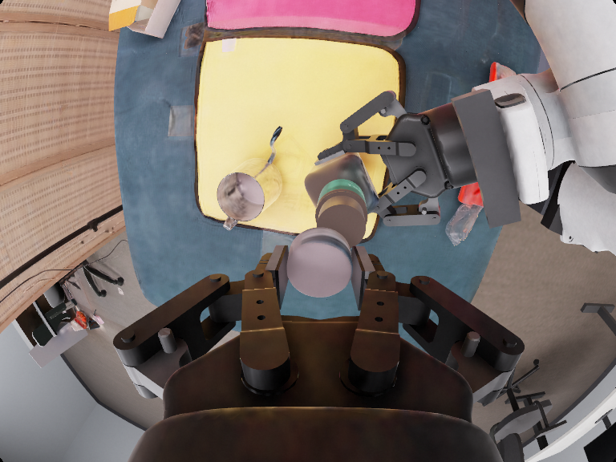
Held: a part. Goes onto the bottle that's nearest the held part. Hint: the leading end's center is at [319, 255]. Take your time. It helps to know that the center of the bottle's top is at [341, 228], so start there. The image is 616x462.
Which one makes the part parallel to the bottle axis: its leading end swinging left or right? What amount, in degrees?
right, 5°

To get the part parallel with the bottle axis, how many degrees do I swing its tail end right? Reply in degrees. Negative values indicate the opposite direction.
-5

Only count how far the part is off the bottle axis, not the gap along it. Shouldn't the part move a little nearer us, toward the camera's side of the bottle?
Yes

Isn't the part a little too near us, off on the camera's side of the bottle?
No

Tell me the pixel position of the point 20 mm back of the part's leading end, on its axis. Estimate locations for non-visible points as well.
[319, 272]

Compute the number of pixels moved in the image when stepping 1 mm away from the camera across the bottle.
1.4

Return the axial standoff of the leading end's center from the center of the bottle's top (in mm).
7.8 mm

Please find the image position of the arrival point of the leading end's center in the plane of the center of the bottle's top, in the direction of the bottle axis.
[321, 249]

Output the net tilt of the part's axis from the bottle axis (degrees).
5°
